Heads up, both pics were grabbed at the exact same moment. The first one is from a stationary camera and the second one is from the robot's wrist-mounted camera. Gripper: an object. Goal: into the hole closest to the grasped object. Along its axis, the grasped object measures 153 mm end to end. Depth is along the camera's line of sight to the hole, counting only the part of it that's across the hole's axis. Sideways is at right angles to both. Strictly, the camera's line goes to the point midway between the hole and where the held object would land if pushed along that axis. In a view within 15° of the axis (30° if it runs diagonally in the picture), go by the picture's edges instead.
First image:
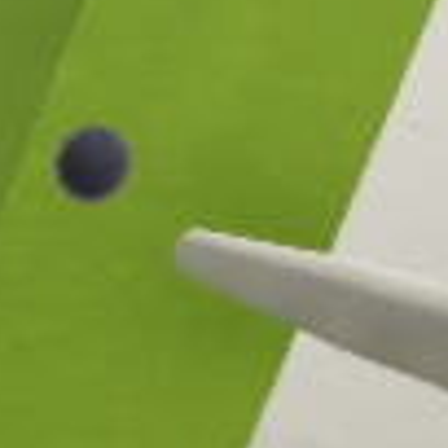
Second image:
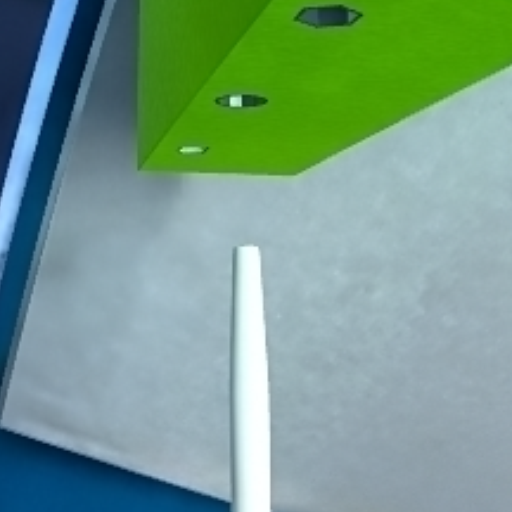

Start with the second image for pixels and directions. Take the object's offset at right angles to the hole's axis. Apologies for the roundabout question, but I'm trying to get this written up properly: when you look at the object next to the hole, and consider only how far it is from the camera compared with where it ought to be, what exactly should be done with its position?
Move it closer to the camera
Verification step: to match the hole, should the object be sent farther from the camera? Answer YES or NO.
NO
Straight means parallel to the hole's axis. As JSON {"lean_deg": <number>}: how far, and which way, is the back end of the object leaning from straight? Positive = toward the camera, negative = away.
{"lean_deg": 4}
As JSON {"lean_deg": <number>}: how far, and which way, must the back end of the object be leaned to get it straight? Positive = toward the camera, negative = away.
{"lean_deg": -4}
